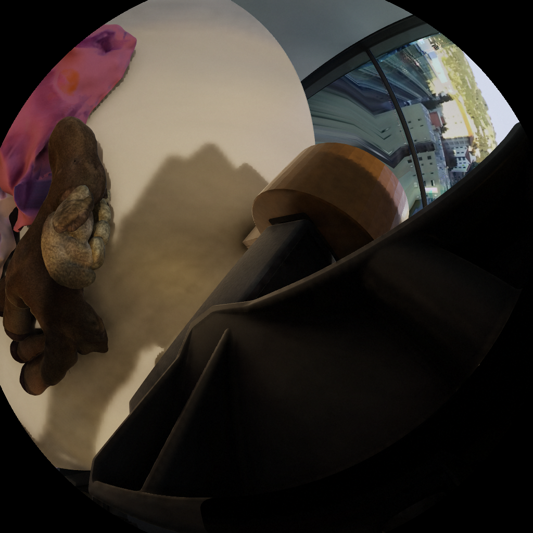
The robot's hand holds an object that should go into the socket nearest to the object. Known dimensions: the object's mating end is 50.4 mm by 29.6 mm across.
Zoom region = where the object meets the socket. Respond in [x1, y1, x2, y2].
[250, 140, 410, 300]
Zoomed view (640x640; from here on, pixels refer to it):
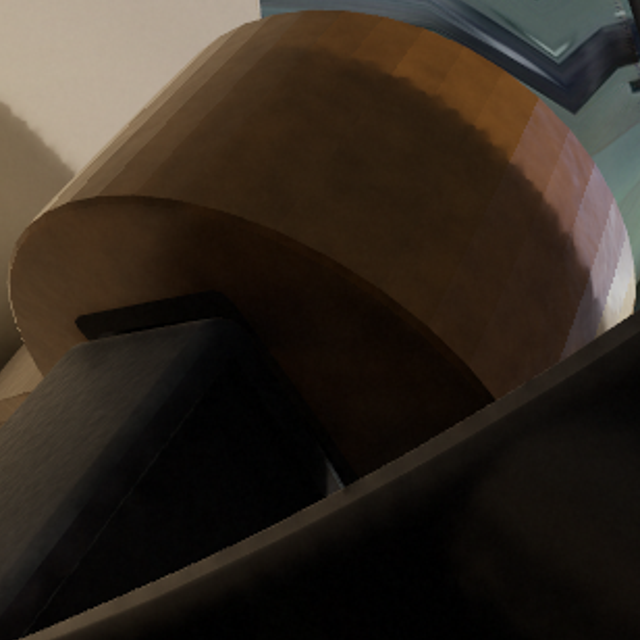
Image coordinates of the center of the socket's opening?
[253, 448]
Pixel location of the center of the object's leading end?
[250, 454]
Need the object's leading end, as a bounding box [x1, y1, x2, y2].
[90, 307, 400, 570]
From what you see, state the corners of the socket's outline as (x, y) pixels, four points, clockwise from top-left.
[92, 334], [227, 314], [405, 562], [268, 538]
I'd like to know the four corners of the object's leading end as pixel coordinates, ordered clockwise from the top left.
[90, 337], [240, 307], [400, 570], [254, 552]
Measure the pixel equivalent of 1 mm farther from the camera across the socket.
2.8
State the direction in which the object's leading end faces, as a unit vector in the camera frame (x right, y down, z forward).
[0.58, -0.74, 0.34]
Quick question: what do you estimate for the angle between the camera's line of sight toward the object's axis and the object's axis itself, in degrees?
59°
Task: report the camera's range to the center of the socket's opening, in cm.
12.5 cm
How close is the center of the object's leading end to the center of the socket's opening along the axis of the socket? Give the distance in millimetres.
6.8 mm
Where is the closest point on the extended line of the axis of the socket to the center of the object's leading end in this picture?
[231, 482]
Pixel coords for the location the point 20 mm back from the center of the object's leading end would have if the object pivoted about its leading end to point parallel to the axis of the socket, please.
[171, 571]
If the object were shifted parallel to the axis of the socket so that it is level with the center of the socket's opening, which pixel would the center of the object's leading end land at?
[273, 417]
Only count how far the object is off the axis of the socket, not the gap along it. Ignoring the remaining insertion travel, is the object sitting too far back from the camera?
No.
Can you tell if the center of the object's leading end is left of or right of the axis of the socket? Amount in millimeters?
0.0 mm
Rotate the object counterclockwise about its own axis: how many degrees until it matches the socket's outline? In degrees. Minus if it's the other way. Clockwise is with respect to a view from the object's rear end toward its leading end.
1
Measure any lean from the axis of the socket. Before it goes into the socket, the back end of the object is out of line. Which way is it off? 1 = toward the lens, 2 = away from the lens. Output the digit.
1
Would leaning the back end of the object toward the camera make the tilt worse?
Yes
